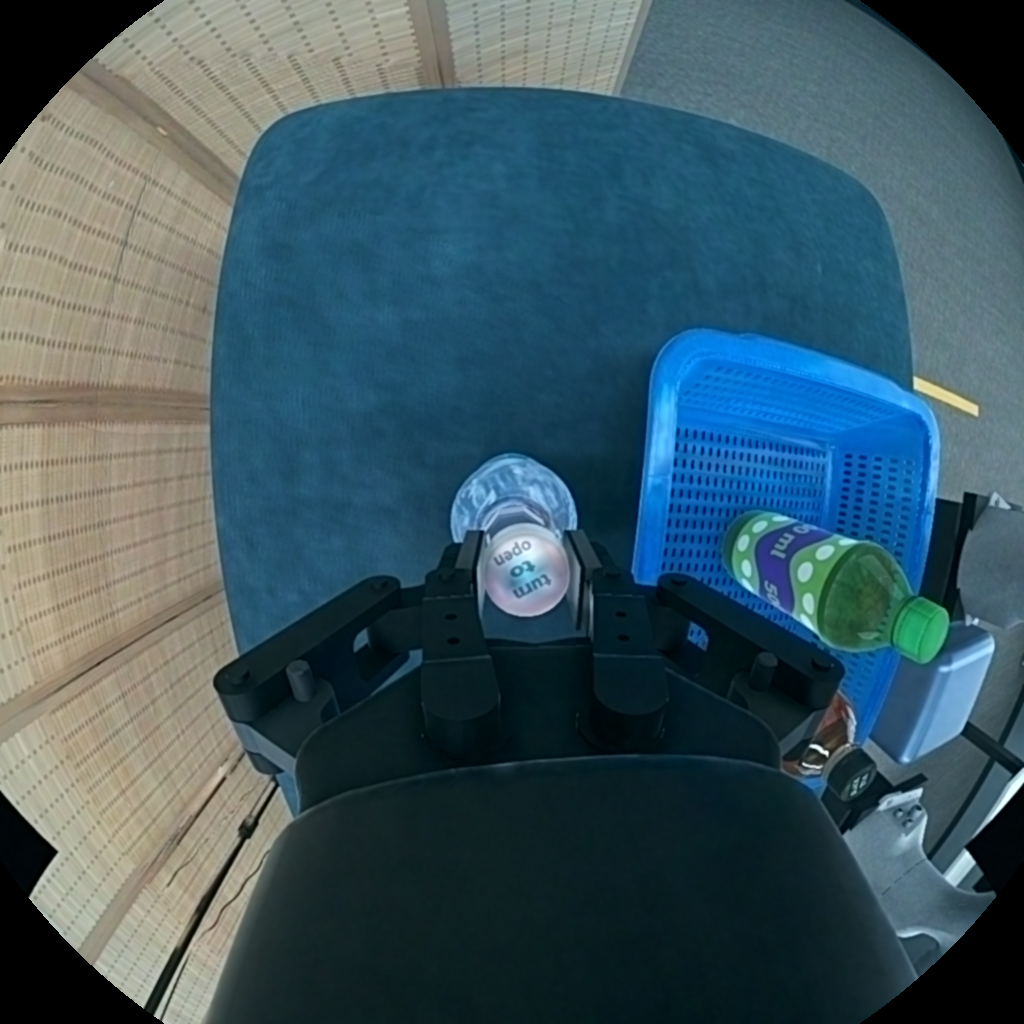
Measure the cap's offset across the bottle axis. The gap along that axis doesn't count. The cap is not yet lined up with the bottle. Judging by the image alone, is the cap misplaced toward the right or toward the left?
Toward the right
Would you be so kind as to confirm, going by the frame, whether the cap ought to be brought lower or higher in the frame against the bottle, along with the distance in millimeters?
Higher, 6.7 mm
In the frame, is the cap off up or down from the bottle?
down
